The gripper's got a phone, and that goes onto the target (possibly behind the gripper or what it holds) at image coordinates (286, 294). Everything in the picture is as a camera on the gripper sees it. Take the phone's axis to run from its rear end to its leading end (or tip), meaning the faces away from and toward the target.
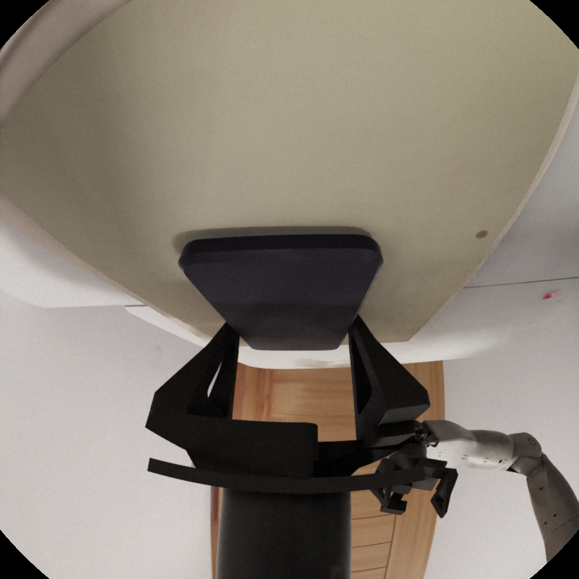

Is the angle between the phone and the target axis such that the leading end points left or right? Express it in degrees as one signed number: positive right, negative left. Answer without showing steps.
-0.8

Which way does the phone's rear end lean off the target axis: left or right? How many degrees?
0.8 deg right

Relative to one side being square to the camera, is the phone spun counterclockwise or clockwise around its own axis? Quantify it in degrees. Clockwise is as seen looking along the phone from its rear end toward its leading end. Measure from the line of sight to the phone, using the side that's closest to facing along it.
4.0 deg counterclockwise

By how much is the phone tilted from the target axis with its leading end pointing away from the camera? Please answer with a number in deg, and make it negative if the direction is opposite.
0.8

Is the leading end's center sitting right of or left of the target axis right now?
right

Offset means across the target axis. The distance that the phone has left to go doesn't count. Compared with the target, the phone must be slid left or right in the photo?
Left

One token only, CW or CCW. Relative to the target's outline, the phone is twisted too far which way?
CW

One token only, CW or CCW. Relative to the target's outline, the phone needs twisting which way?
CCW

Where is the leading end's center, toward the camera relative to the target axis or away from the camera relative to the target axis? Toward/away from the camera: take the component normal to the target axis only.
away

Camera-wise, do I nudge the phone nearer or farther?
nearer
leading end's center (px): [289, 309]
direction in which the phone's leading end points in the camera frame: [0.02, -0.91, 0.42]
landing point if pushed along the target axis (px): [289, 304]
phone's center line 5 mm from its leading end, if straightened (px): [289, 318]
